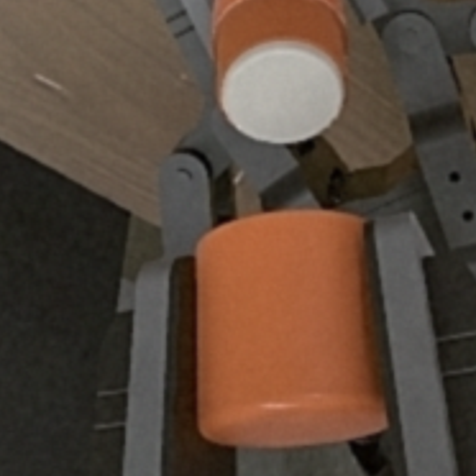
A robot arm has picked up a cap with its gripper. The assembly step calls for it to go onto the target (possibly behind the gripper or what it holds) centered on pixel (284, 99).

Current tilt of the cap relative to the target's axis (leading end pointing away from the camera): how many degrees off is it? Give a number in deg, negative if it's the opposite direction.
-23

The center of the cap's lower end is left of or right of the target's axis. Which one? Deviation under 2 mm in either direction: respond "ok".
ok
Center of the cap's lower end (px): (289, 244)
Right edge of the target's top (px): (346, 94)
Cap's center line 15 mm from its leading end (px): (296, 352)
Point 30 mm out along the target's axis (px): (294, 221)
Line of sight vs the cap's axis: 71°

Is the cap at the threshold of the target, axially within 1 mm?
No
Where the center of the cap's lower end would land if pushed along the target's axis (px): (278, 97)
